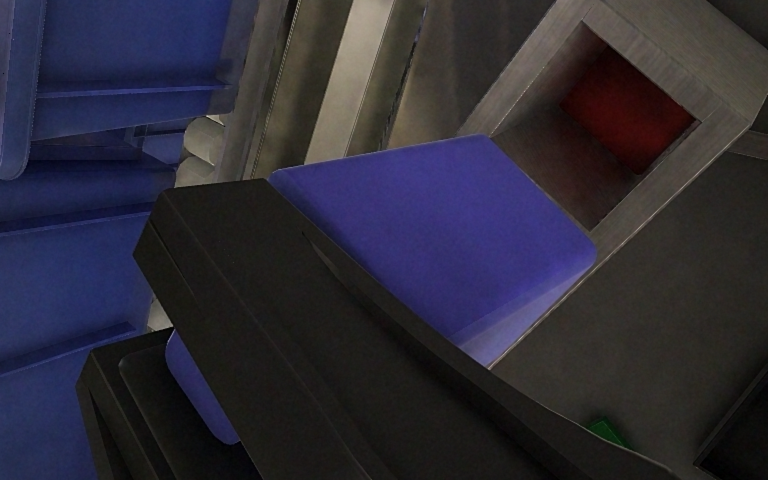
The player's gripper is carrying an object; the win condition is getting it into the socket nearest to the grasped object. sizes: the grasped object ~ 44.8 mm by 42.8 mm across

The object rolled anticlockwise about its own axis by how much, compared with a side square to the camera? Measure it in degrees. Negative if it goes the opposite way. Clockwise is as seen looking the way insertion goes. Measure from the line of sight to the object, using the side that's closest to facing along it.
22

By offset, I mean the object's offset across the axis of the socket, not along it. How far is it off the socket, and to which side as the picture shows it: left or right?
6.2 mm to the left

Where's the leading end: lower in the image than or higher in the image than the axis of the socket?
Lower

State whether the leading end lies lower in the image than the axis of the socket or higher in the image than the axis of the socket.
Lower

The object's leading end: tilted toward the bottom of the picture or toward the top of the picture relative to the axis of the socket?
Down

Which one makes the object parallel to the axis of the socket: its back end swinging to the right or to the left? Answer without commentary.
Right

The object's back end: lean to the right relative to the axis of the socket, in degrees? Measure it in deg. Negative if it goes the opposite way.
-7

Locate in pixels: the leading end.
(485, 249)

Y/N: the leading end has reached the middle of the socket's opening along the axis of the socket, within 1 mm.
No

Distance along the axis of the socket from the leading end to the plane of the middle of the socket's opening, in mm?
60.8 mm

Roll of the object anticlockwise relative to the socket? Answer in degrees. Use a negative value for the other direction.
1

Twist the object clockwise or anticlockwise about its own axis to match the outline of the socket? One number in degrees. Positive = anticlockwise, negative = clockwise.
-1

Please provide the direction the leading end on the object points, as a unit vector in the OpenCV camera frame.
[0.61, -0.21, 0.76]

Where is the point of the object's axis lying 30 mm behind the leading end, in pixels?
(417, 279)

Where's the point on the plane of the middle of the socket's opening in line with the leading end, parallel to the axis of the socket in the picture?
(560, 188)

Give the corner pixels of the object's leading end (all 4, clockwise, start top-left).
(478, 126), (605, 253), (491, 364), (388, 246)

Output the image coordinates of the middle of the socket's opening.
(585, 131)

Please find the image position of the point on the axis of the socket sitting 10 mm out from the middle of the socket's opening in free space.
(576, 137)
